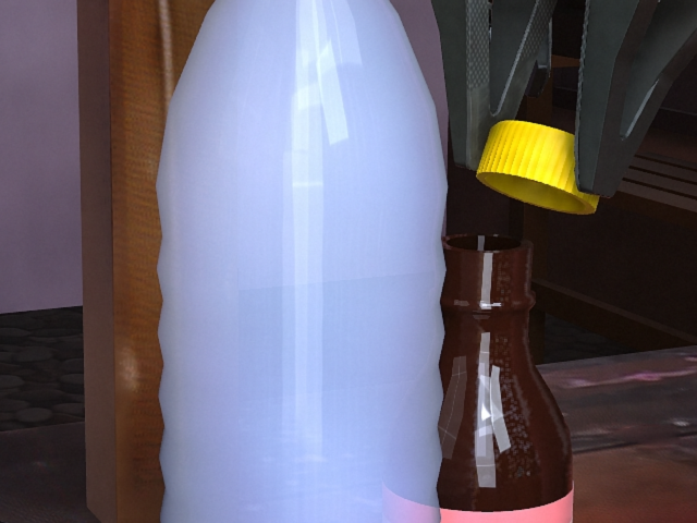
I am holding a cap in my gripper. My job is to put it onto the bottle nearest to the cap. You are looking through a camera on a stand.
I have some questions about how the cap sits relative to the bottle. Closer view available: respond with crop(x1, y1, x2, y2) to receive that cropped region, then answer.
crop(387, 80, 697, 390)
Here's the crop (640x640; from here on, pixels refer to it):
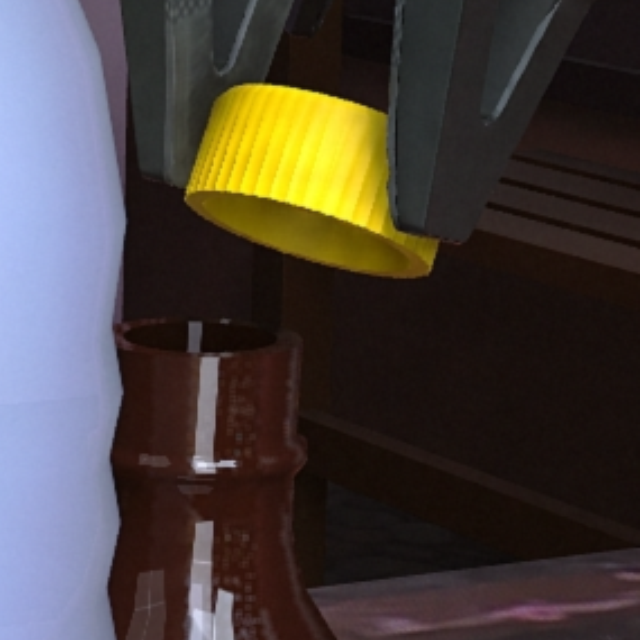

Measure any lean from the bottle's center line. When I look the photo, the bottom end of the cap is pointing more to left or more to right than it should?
left

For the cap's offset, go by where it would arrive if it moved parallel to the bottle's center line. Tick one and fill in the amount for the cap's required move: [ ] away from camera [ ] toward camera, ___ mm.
Away from camera, 2.1 mm

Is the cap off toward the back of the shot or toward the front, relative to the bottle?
Toward the front

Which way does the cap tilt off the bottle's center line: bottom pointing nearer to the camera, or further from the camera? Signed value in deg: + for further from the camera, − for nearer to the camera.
-21.2

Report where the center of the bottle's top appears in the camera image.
[200, 337]

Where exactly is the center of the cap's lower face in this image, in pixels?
[307, 234]

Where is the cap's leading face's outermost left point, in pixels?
[184, 198]

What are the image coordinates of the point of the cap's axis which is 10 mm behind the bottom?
[330, 157]

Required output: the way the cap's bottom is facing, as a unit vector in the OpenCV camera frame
[-0.30, 0.94, -0.13]

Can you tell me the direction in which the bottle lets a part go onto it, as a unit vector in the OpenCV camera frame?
[-0.01, 0.98, 0.21]

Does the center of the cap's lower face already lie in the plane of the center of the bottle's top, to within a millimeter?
no

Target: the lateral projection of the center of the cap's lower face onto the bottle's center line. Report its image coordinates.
[202, 229]

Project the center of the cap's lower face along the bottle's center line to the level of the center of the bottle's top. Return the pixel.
[303, 343]
